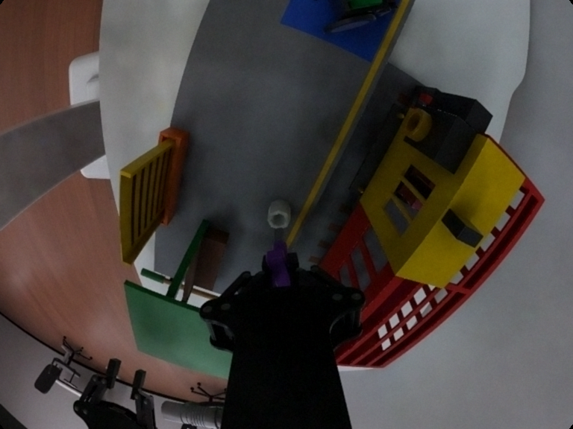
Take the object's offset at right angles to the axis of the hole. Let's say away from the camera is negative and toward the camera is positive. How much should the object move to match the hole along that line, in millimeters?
-7.2 mm
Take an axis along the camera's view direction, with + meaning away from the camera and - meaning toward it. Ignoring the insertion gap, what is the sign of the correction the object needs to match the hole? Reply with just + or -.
+
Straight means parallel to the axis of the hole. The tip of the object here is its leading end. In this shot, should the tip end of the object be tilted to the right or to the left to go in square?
It should be tilted to the right.
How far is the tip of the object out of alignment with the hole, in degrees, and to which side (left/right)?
3 degrees, left
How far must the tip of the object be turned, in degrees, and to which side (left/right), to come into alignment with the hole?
3 degrees, right
